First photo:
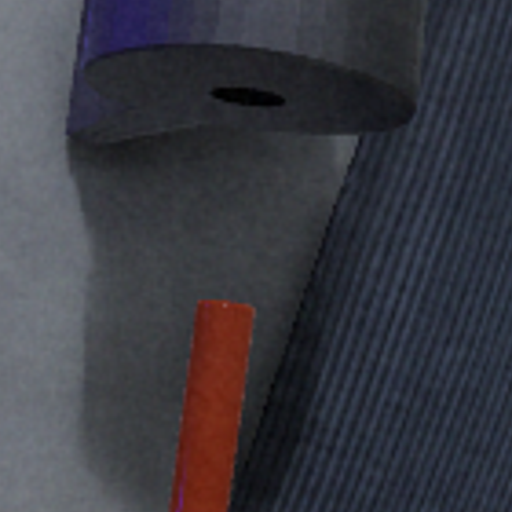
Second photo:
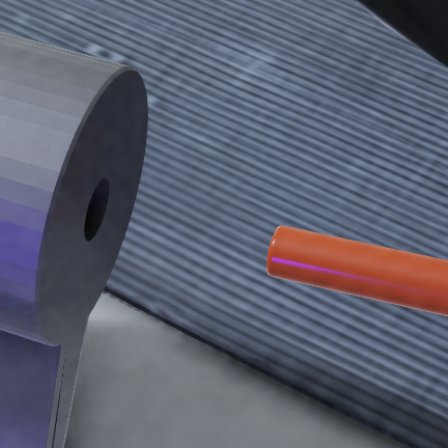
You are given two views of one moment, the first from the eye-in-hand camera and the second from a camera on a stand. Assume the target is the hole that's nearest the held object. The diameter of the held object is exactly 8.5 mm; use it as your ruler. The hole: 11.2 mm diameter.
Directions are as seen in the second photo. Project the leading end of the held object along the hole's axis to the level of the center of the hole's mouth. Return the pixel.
[97, 198]

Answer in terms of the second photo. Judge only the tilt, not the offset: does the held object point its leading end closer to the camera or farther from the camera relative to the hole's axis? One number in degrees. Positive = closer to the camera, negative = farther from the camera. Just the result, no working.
-6.6

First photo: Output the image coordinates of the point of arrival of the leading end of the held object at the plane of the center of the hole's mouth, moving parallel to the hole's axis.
[251, 93]

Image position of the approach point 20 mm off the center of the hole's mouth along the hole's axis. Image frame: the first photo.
[232, 228]

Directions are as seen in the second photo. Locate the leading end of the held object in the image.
[275, 250]

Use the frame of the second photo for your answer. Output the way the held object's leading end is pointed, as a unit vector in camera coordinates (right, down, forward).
[-0.91, -0.23, 0.36]

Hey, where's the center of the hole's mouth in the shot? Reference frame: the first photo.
[248, 97]

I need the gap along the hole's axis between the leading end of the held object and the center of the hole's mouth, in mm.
31.4 mm

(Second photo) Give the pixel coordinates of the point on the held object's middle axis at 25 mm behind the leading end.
[426, 283]

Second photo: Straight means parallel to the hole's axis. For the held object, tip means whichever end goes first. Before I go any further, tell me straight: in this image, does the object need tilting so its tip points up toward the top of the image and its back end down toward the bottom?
Yes

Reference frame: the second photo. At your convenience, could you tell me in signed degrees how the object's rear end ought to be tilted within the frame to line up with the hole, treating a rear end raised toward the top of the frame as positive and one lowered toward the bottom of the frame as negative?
-3.8°

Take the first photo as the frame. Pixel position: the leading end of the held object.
[225, 305]

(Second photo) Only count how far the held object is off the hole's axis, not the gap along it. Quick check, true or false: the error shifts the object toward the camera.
True

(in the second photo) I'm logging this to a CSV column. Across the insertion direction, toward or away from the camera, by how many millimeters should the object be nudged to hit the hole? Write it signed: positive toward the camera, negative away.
-1.8

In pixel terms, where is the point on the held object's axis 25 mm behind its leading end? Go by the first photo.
[202, 476]

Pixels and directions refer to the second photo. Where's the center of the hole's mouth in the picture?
[96, 209]

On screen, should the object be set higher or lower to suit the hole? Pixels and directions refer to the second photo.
lower

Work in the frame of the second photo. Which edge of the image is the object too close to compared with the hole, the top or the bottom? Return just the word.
top
